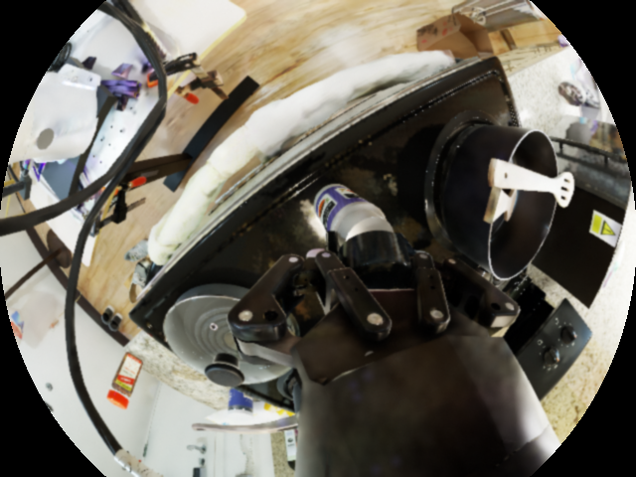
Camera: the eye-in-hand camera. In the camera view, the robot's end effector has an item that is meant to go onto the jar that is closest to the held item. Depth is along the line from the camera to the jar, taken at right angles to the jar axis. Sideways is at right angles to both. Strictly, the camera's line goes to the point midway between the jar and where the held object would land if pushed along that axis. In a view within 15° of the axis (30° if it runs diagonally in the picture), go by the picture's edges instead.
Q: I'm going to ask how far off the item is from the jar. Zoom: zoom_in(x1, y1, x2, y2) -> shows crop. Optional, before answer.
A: zoom_in(310, 200, 440, 330)
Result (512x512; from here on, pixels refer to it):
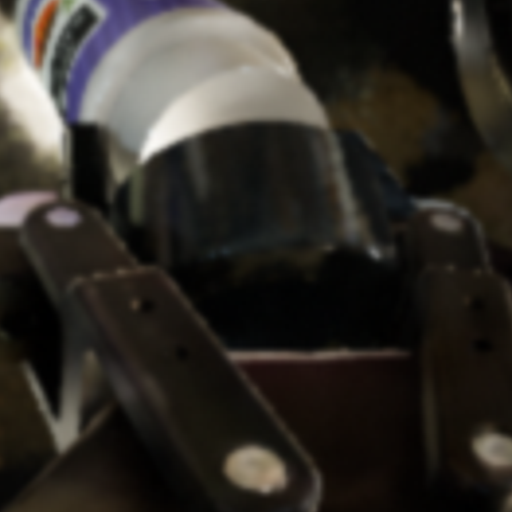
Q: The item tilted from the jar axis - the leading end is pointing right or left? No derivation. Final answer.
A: Right
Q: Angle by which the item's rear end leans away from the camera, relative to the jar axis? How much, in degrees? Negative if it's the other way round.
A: 13
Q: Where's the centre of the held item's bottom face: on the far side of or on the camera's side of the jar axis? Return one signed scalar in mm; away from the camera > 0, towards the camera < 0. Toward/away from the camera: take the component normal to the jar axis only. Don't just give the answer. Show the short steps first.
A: Leading end at (245, 212), jar at (237, 170)
Gap along the axis ≈ 15.5 mm
Pushed straight on, it lands at (211, 172)
Its miss has a component of 16.0 px towards the camera
Scale that way ≈ 4.62 px/mm
Offset = 16.0 / 4.62 = 3.5 mm
Answer: -3.5
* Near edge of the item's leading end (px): (166, 144)
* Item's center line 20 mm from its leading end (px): (262, 319)
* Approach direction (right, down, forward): [-0.18, -0.40, 0.90]
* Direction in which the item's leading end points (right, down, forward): [0.01, -0.76, 0.65]
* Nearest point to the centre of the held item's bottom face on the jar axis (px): (273, 209)
